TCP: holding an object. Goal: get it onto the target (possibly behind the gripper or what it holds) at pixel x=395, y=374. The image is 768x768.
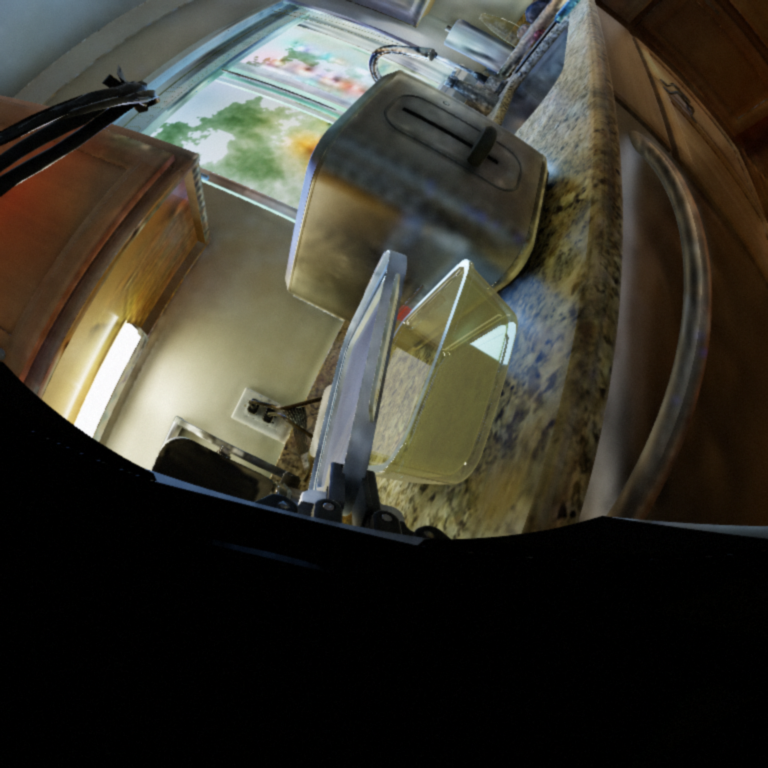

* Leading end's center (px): (355, 397)
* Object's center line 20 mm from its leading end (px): (329, 390)
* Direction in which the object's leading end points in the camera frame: [0.94, 0.26, 0.21]
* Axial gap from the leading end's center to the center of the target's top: 22.1 mm
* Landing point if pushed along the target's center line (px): (381, 409)
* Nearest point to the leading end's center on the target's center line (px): (370, 361)
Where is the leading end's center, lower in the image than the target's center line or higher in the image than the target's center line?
Lower
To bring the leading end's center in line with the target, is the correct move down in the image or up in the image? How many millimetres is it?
Up, 29.6 mm
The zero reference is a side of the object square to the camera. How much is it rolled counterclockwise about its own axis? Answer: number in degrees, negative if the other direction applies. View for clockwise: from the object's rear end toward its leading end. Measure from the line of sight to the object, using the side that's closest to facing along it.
17
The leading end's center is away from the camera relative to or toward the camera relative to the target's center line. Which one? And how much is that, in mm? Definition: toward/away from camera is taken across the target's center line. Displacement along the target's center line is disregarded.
Hard to tell from this view: probably between 22.0 mm toward and 7.0 mm toward. A closer look or another angle would help.
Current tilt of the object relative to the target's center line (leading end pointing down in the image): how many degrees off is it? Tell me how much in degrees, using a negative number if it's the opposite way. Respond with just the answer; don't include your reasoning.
-11
